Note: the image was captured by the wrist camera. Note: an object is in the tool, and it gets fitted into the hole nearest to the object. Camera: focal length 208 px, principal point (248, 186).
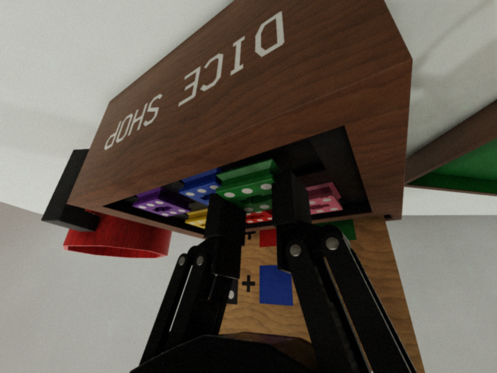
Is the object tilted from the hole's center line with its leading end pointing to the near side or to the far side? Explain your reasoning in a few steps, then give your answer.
Leading end at (256, 177)
10 mm back along its center line: (256, 197)
If it were straight, that would be at (256, 198)
The difference has a component of 0.7 px to the near side
At about 0.9 px/mm, that's 0.7 / 0.9 = 0.8 mm
Its rear end leans asin(0.8 / 10) = 5° that way, so its leading end points to the far side
So: Far side
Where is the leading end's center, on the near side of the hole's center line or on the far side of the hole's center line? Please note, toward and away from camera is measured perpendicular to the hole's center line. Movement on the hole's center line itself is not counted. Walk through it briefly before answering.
Leading end at (256, 177), hole at (286, 164)
Gap along the axis ≈ 4.8 mm
Pushed straight in, it lands at (256, 168)
Its miss has a component of 3.2 px to the far side
Scale that way ≈ 1.13 px/mm
Offset = 3.2 / 1.13 = 2.8 mm
So: Far side
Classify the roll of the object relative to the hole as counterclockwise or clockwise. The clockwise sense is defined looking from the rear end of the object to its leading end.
Clockwise
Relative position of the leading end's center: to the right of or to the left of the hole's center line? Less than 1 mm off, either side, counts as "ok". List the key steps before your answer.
Leading end at (256, 177), hole at (286, 164)
Gap along the axis ≈ 4.8 mm
Pushed straight in, it lands at (256, 168)
Its miss has a component of 29.2 px left
Scale that way ≈ 2.22 px/mm
Offset = 29.2 / 2.22 = 13.2 mm
So: Left
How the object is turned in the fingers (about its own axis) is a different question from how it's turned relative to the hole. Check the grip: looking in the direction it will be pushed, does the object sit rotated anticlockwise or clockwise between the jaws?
It sits rotated clockwise between the jaws.
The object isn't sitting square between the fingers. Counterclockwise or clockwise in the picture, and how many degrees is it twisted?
Clockwise, 5°
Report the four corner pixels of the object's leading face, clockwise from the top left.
(219, 170), (271, 155), (291, 184), (246, 194)
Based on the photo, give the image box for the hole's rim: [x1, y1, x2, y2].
[241, 135, 326, 183]
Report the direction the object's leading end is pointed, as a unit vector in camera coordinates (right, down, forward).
[0.04, -0.87, 0.49]
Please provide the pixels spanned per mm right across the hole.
2.3
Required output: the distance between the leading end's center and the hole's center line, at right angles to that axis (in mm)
13.5 mm
